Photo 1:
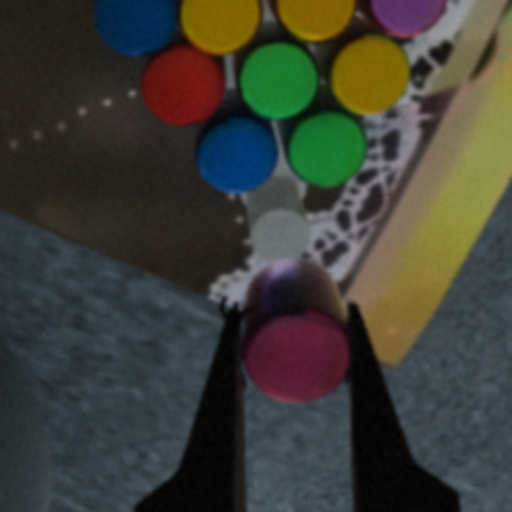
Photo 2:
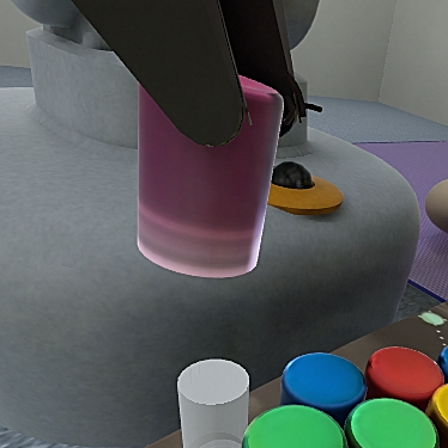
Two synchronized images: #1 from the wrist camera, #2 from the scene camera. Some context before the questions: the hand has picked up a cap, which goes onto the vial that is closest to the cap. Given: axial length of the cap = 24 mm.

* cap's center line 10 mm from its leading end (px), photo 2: (206, 184)
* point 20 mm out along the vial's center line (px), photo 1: (289, 279)
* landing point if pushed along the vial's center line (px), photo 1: (280, 244)
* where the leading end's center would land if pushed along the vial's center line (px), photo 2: (205, 377)
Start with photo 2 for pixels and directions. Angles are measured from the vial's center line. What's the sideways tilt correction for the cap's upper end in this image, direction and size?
Left, 6.8°
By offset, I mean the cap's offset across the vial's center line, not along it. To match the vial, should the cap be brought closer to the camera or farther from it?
Closer
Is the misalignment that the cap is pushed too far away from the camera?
Yes
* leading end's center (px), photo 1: (292, 301)
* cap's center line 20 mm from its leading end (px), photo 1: (296, 349)
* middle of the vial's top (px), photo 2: (214, 380)
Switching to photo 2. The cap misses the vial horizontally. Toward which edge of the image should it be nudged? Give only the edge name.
right
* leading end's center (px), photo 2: (200, 250)
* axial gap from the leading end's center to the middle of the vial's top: 25.4 mm
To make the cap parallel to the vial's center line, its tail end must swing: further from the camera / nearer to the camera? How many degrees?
0.0°
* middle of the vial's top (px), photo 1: (280, 236)
